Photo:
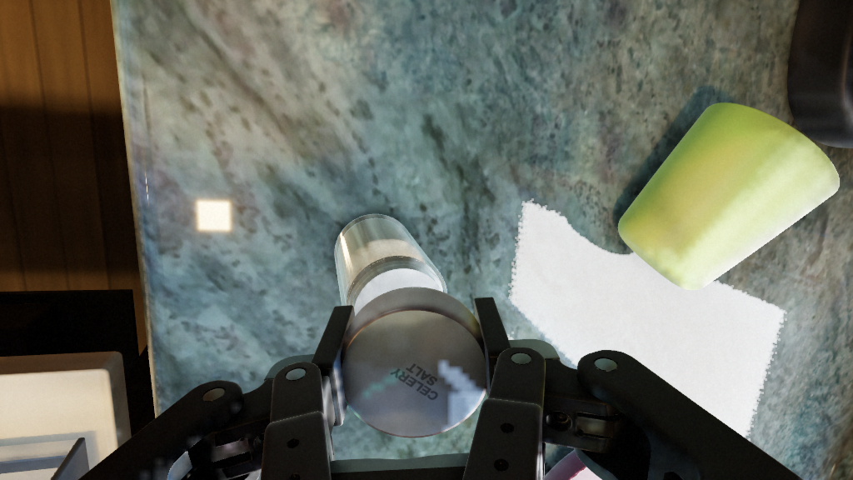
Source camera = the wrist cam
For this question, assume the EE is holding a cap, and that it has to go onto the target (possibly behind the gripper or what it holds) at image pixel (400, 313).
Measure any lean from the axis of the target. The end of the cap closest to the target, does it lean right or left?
It leans right.
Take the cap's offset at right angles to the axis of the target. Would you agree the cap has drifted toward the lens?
Yes
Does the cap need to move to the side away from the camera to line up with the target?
Yes
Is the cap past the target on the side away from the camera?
No
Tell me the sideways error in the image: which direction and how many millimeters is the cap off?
Left, 0.7 mm
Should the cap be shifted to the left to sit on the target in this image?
No
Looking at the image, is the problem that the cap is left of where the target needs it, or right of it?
It's left of it.
